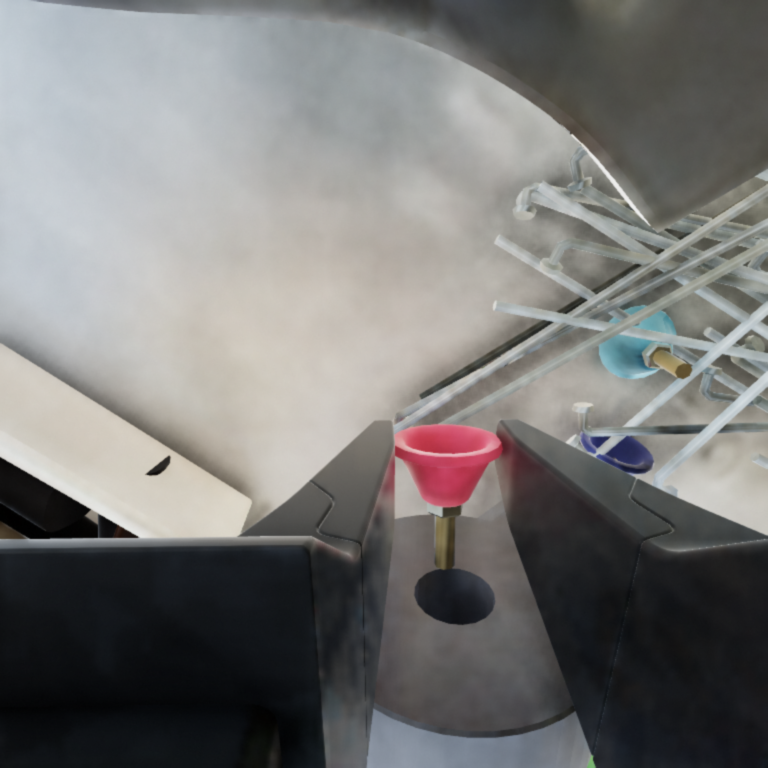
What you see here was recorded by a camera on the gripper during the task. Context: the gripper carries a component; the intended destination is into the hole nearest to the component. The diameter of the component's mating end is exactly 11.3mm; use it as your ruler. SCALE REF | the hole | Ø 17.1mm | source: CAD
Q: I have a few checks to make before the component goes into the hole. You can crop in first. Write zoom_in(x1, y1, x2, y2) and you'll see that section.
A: zoom_in(290, 430, 590, 730)
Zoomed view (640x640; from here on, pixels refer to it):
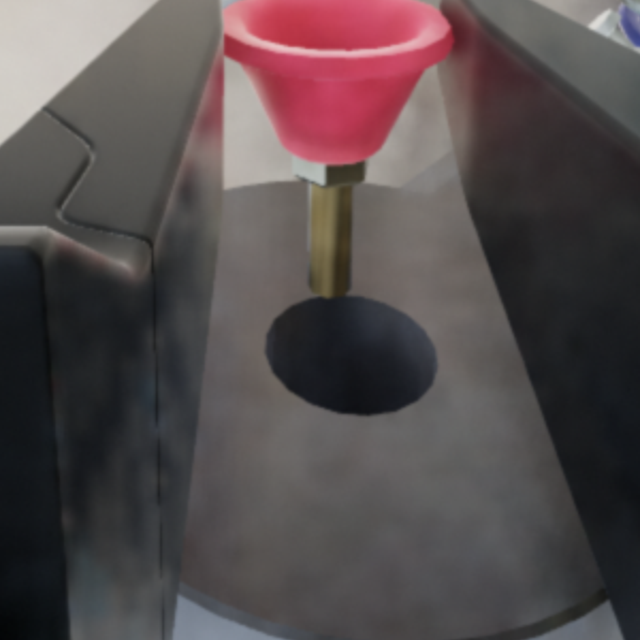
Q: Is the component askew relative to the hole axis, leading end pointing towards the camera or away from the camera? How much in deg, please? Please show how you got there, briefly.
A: Leading end at (329, 286)
20 mm back along its center line: (331, 100)
If it were straight, that would be at (340, 111)
The difference has a component of 12.0 px away from the camera
At about 5.02 px/mm, that's 12.0 / 5.02 = 2.4 mm
Its rear end leans asin(2.4 / 20) = 7° that way, so its leading end points towards the camera
Answer: Towards, 7°
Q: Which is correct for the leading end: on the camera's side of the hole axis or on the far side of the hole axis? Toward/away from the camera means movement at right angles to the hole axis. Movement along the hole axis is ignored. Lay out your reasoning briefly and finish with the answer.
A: Leading end at (329, 286), hole at (350, 350)
Gap along the axis ≈ 4.9 mm
Pushed straight in, it lands at (327, 326)
Its miss has a component of 21.1 px away from the camera
Scale that way ≈ 6.73 px/mm
Offset = 21.1 / 6.73 = 3.1 mm
Answer: Far side
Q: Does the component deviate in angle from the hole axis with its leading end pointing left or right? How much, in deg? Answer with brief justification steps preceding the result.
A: Leading end at (329, 286)
20 mm back along its center line: (331, 100)
If it were straight, that would be at (340, 111)
The difference has a component of 10.0 px left
At about 10.43 px/mm, that's 10.0 / 10.43 = 1.0 mm
Its rear end leans asin(1.0 / 20) = 3° that way, so its leading end points right
Answer: Right, 3°
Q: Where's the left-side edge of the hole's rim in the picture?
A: (265, 340)
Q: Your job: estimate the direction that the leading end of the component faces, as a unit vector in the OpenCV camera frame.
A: [0.01, 0.98, 0.20]
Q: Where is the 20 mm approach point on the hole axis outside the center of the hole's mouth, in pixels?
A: (363, 176)
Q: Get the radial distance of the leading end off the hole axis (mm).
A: 4.0 mm
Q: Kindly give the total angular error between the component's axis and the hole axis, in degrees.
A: 7°
